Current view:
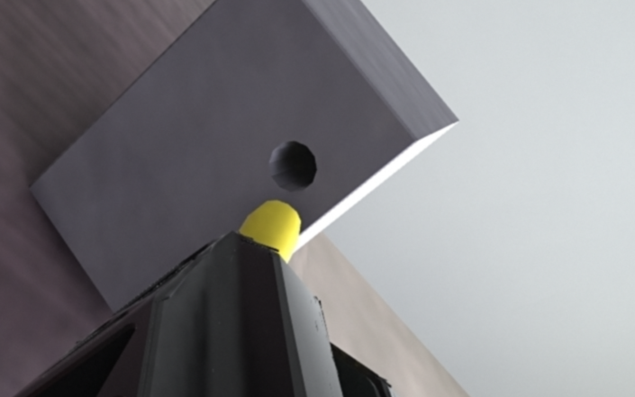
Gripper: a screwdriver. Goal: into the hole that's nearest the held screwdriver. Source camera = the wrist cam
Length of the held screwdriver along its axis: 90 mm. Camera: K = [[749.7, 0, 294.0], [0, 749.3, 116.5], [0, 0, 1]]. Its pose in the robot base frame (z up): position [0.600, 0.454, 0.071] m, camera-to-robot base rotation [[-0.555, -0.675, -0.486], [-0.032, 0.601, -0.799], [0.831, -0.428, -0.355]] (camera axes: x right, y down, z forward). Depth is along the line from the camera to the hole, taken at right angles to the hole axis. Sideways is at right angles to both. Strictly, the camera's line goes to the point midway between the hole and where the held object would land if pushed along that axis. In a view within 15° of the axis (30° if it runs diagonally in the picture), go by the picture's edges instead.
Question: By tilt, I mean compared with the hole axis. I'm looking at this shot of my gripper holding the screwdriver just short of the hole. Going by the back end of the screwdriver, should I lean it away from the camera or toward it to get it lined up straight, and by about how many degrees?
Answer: Toward the camera, 15.8°
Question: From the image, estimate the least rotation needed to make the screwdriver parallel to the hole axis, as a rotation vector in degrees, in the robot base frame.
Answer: [12, -9, -25]
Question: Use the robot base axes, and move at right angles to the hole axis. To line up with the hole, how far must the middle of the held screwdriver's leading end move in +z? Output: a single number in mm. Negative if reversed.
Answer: -3.3
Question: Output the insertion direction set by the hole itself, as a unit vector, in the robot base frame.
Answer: [-0.60, -0.80, 0.00]
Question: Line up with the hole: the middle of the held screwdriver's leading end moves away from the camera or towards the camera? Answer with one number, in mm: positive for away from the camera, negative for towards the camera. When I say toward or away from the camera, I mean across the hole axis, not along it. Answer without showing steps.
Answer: 3.5
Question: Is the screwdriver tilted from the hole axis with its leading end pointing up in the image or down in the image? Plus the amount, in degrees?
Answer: Up, 24.8°
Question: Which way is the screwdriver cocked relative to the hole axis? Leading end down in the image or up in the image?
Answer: Up
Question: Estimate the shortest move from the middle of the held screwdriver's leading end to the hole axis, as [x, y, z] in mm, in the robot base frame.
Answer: [5.5, -4.2, -3.3]
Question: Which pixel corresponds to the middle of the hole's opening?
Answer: (292, 166)
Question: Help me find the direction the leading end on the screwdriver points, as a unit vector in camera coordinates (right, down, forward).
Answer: [0.36, -0.54, 0.76]
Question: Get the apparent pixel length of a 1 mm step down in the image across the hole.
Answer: 5.6
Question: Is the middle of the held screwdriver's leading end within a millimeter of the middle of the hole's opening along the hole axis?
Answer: No
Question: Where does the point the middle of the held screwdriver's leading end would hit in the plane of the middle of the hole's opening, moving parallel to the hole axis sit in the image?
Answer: (324, 194)
